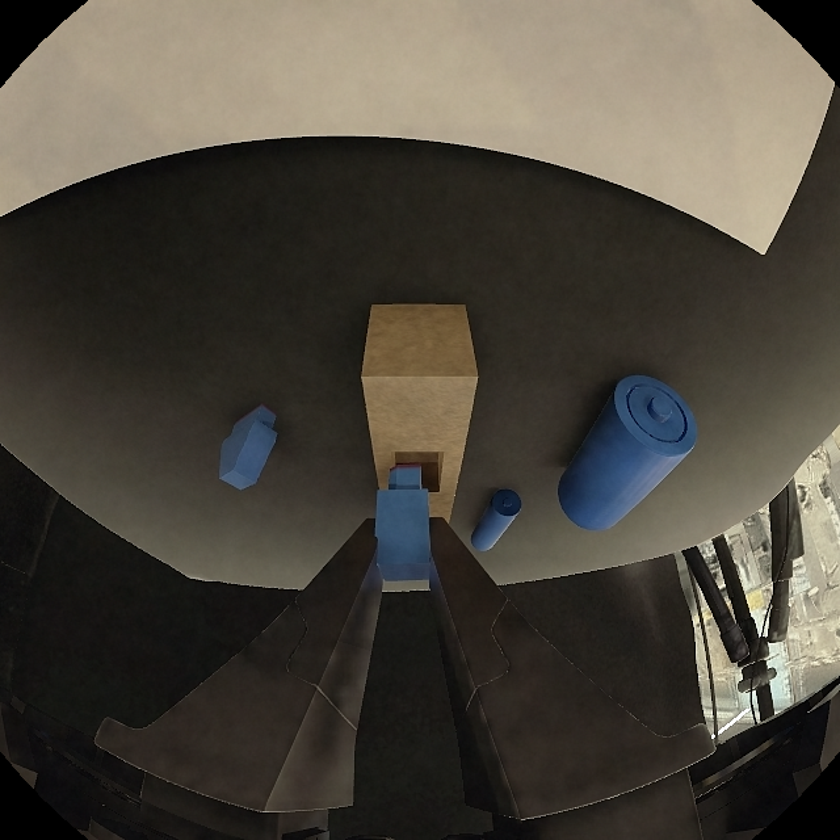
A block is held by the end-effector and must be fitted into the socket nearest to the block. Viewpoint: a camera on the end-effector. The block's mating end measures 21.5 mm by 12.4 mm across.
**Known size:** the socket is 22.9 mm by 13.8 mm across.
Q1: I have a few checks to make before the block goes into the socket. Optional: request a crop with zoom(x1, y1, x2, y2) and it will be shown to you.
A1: zoom(310, 430, 500, 620)
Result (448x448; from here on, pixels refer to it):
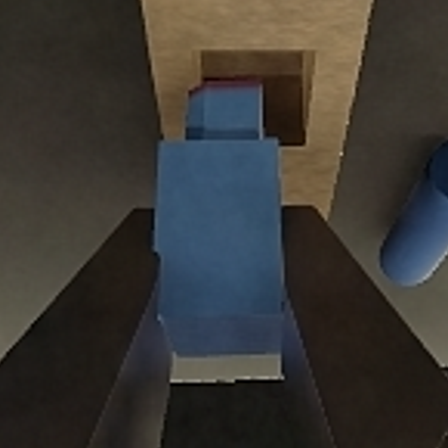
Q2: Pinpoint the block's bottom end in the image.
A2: (227, 113)
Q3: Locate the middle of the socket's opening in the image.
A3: (253, 103)
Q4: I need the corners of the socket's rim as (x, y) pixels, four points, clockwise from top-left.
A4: (190, 50), (317, 50), (304, 146), (199, 147)
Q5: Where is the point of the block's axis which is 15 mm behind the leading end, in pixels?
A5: (226, 234)
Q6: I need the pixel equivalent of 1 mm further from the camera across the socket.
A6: 4.2
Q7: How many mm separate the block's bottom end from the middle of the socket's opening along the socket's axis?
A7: 1.8 mm
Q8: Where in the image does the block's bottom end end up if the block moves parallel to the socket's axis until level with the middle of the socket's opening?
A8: (227, 100)
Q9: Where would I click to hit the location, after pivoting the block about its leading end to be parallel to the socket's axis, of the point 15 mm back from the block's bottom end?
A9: (227, 232)
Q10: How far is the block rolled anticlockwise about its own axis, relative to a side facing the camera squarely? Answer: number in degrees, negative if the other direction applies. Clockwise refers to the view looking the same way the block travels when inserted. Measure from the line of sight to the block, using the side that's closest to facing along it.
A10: +4
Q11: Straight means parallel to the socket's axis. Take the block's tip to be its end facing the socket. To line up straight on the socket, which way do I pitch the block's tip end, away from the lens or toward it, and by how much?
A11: Away from the lens, 3°
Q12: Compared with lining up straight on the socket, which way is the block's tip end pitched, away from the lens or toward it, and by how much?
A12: Toward the lens, 3°
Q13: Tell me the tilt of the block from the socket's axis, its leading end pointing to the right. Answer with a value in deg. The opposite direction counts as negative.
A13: 0
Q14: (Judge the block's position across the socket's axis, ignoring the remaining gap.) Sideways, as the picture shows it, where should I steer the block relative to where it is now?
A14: Further right
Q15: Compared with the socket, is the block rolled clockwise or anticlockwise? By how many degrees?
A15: 3° anticlockwise
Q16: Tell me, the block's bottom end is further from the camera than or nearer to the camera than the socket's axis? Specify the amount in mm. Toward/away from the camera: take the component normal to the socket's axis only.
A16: 0.6 mm nearer
